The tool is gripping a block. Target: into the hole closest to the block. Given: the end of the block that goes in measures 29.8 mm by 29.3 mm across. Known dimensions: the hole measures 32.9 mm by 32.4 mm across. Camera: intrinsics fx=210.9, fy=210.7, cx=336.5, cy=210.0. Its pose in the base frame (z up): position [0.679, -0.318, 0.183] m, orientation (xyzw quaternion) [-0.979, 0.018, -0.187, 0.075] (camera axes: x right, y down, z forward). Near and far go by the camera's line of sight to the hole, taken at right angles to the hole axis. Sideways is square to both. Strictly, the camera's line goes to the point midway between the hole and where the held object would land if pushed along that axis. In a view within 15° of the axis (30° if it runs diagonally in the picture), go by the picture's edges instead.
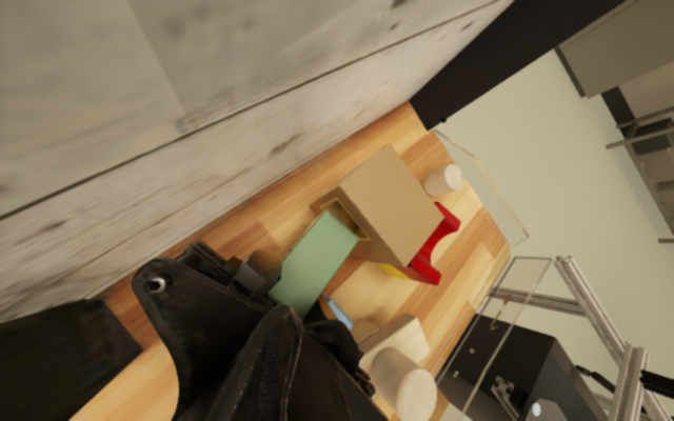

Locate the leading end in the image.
(337, 226)
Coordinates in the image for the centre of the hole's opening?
(343, 221)
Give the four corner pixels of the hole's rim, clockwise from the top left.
(322, 207), (337, 200), (368, 237), (347, 239)
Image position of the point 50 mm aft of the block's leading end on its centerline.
(289, 286)
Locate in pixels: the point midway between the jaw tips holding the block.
(288, 286)
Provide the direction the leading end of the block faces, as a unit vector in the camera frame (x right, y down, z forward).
[0.59, -0.71, 0.38]
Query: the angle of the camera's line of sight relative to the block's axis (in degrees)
71°
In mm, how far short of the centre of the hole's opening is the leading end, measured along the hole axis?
6.8 mm
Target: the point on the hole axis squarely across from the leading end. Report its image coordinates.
(336, 227)
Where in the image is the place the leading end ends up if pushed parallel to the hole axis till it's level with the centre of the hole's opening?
(343, 220)
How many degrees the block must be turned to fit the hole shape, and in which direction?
6° clockwise
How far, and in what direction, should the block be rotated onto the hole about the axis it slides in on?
6 degrees clockwise
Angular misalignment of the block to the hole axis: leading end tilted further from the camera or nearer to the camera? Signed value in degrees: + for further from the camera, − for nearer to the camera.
0
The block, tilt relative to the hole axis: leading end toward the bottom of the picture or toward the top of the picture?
Up
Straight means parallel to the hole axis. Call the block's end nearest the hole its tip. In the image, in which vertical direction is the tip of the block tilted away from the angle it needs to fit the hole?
Up
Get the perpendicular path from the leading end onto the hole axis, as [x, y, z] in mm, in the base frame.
[0.6, -0.7, -2.5]
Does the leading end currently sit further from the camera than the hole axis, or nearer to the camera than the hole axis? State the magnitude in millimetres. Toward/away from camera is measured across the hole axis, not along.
Nearer, 2.7 mm
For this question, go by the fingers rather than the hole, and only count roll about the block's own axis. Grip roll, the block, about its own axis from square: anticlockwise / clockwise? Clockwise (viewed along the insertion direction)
Anticlockwise
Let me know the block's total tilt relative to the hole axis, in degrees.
7°
